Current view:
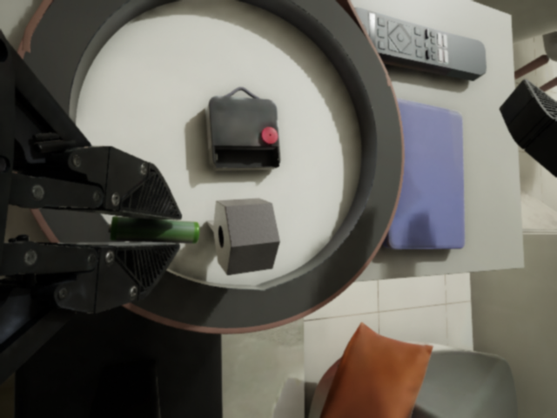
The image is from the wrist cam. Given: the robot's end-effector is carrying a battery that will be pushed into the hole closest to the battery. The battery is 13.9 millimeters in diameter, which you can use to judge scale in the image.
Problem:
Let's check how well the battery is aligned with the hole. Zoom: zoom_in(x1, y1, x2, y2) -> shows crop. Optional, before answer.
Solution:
zoom_in(100, 140, 270, 310)
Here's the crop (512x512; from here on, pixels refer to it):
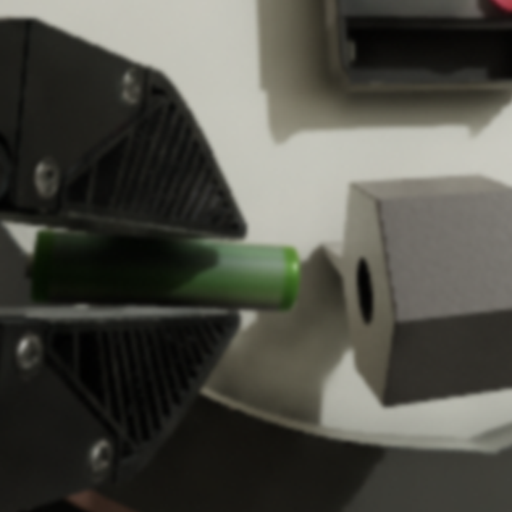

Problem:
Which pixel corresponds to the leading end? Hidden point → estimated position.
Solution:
x=294, y=279

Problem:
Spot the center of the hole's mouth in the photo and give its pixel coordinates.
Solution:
x=364, y=291

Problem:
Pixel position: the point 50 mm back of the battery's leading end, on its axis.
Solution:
x=27, y=265

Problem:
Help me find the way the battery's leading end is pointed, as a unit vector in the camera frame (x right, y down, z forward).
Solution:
[0.90, 0.09, 0.44]

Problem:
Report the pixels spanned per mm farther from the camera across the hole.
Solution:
1.0

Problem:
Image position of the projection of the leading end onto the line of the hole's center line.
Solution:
x=295, y=298

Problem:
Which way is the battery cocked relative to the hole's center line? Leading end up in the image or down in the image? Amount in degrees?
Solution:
Down, 8°

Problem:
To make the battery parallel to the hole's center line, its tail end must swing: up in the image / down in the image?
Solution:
Down
